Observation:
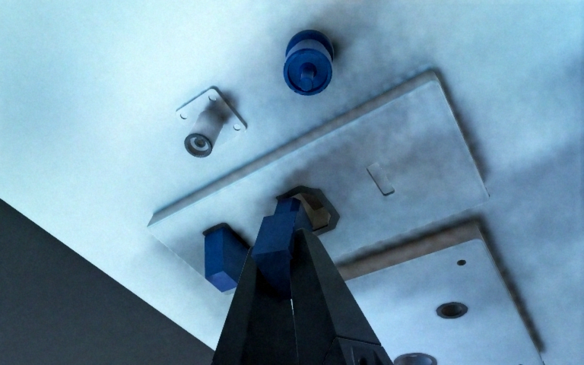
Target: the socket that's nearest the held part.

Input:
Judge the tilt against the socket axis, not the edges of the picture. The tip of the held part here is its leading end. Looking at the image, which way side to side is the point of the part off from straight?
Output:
Right
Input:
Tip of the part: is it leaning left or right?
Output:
Right.
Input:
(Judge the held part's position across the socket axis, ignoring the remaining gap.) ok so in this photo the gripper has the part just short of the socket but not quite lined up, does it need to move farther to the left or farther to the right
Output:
farther to the right
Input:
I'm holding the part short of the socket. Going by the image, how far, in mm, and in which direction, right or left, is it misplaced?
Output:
5.0 mm, left
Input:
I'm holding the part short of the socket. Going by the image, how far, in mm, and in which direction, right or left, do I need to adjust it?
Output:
5.0 mm, right
